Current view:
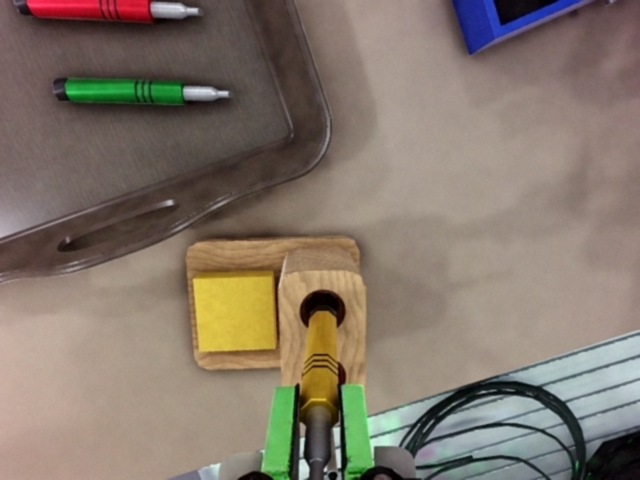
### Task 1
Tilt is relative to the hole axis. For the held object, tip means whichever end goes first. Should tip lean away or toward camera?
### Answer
away
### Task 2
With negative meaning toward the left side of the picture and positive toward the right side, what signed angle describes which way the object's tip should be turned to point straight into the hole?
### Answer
-4°
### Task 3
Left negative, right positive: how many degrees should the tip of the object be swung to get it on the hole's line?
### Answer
-4°
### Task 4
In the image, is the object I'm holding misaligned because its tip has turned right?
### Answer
Yes
